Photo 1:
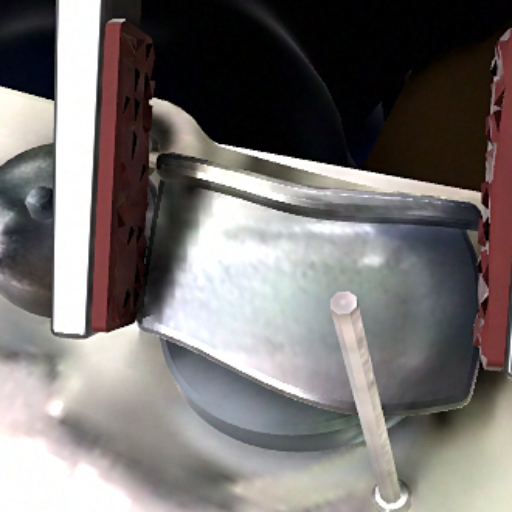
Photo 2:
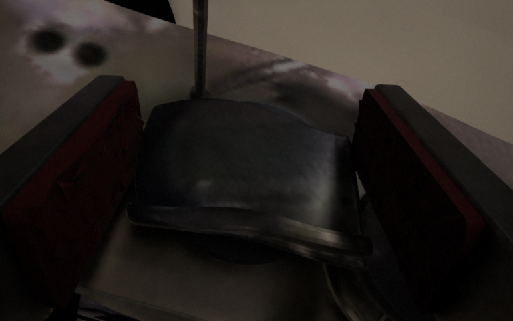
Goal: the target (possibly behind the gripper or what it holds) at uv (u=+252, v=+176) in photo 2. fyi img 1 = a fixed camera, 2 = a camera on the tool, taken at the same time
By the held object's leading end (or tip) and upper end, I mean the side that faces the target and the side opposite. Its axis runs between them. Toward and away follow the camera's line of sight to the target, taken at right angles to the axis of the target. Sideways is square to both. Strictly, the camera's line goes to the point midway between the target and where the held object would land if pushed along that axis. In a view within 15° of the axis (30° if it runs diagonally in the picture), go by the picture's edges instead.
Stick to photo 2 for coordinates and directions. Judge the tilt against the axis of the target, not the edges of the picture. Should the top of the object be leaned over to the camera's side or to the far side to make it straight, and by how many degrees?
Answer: To the camera's side, 5 degrees.
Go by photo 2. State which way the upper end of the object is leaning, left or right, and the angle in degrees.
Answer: Left, 10 degrees
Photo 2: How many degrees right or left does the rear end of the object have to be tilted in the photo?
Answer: 10° right.
